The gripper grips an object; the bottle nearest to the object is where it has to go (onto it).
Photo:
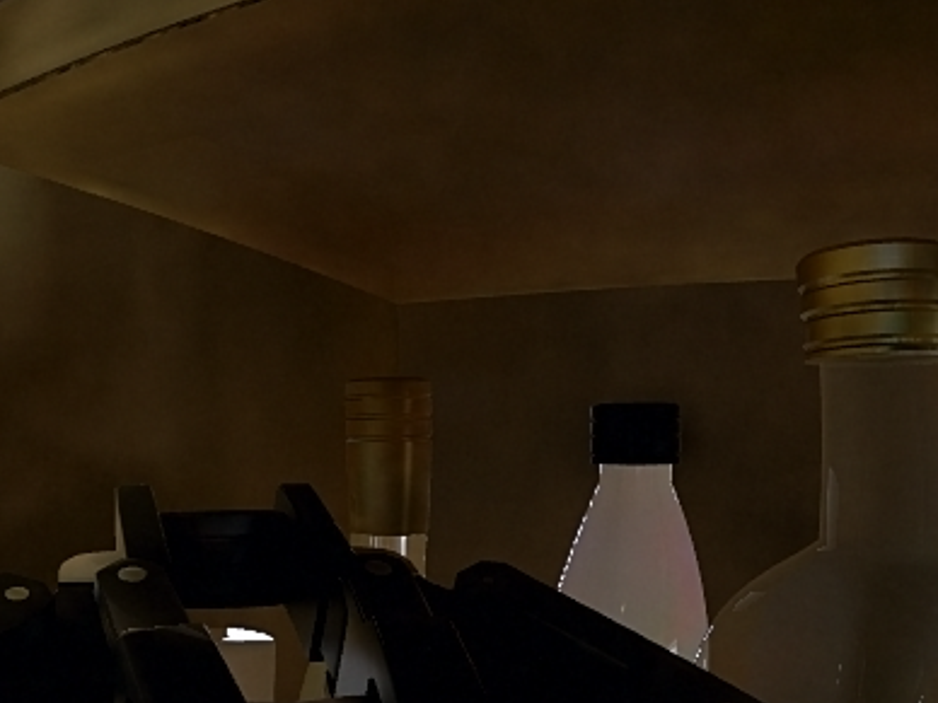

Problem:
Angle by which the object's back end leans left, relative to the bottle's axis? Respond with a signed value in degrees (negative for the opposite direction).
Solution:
1

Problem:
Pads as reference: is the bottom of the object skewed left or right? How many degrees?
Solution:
0°

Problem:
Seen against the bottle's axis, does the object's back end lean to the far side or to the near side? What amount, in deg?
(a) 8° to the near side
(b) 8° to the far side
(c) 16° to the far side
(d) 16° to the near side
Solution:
b

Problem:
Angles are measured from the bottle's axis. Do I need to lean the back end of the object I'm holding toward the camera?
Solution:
Yes.

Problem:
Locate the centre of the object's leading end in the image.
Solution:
(218, 604)

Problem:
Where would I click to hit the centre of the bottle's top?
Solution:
(216, 642)

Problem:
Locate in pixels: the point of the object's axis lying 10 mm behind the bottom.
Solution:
(217, 556)

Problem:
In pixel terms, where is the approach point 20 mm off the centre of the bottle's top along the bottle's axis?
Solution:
(217, 548)

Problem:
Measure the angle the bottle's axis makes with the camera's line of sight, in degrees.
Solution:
75

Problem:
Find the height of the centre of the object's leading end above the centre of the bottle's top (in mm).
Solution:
8.2

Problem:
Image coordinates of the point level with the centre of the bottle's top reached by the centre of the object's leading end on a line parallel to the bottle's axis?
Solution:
(217, 642)
